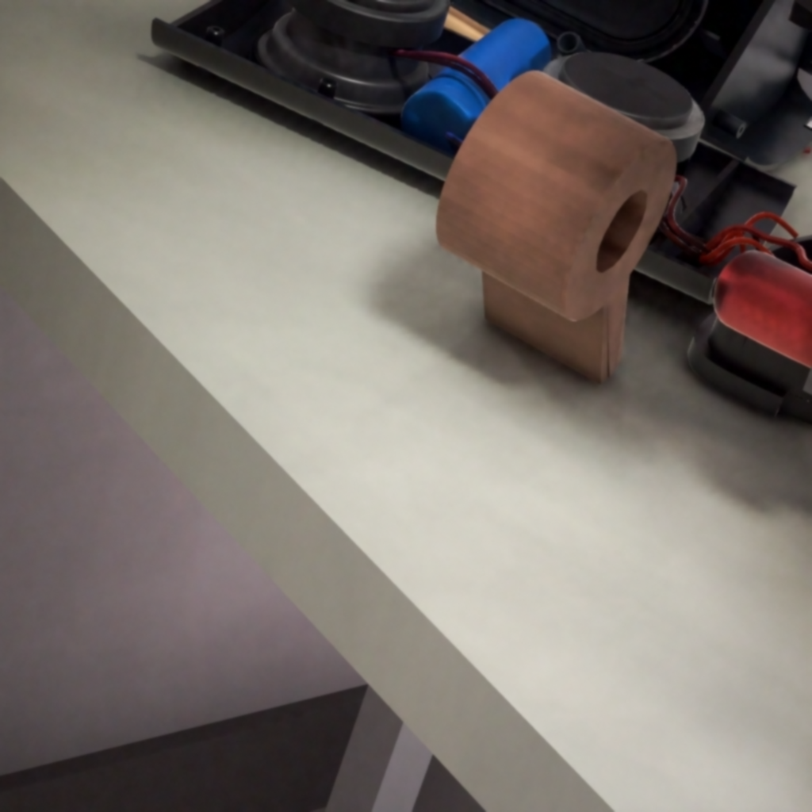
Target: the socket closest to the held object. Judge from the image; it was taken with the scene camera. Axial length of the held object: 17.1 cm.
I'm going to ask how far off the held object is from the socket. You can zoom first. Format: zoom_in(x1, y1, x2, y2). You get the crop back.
zoom_in(512, 70, 812, 370)
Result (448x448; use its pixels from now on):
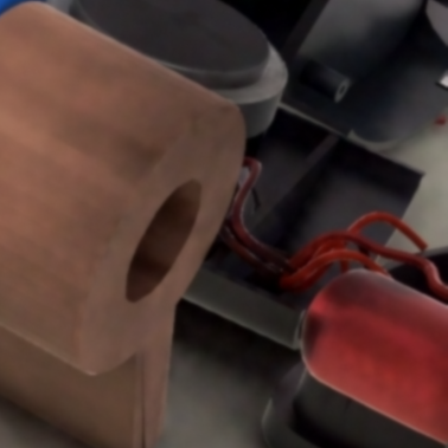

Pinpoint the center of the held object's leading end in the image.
[313, 307]

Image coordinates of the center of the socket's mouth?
[163, 241]

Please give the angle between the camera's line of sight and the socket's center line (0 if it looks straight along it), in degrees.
72.3

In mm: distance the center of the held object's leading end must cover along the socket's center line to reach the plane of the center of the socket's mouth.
25 mm

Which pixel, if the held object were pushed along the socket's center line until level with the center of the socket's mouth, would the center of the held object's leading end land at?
[167, 228]

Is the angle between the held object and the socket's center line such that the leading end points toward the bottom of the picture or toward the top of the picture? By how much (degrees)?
0.6° down

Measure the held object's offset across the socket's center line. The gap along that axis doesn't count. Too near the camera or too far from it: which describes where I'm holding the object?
Too near the camera.

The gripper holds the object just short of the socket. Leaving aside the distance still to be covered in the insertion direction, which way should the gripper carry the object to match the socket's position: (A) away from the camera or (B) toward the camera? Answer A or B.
A

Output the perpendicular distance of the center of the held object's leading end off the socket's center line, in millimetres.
2
